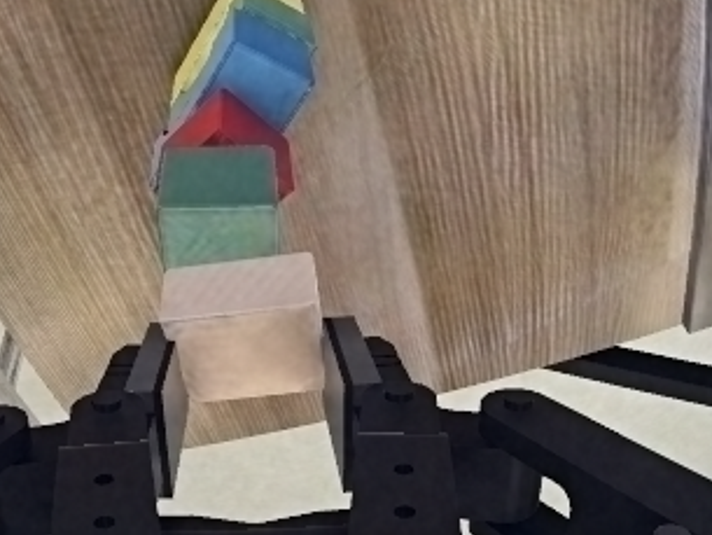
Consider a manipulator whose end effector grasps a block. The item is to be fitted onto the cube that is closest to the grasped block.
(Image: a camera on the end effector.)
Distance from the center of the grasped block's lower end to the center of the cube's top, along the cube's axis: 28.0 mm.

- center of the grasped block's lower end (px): [248, 304]
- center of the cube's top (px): [220, 254]
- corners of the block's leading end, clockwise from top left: [162, 267], [312, 248], [325, 336], [193, 352]
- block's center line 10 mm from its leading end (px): [248, 340]
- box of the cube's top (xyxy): [154, 204, 280, 299]
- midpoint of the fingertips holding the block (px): [254, 373]
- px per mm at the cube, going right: 3.9
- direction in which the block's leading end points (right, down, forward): [-0.06, -0.66, 0.75]
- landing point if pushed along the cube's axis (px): [246, 227]
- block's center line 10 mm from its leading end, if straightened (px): [249, 337]
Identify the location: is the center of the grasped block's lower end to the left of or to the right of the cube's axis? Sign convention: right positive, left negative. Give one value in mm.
6.5
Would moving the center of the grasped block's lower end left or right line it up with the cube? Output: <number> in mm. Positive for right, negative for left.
-6.5
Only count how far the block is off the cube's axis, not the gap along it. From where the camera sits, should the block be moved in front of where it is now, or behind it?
behind
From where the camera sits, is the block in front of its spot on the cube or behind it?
in front
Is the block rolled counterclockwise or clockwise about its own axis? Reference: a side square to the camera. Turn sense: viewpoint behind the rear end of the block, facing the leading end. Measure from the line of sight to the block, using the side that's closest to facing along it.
counterclockwise
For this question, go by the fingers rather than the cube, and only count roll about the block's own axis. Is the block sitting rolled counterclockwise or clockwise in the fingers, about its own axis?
counterclockwise
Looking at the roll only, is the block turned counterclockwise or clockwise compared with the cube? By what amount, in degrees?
8° counterclockwise
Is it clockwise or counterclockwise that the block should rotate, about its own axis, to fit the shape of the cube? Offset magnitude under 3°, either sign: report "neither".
clockwise
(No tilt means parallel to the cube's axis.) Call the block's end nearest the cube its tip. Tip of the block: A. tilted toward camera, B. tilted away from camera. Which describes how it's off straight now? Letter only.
A
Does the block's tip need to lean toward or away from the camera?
It needs to lean away from the camera.
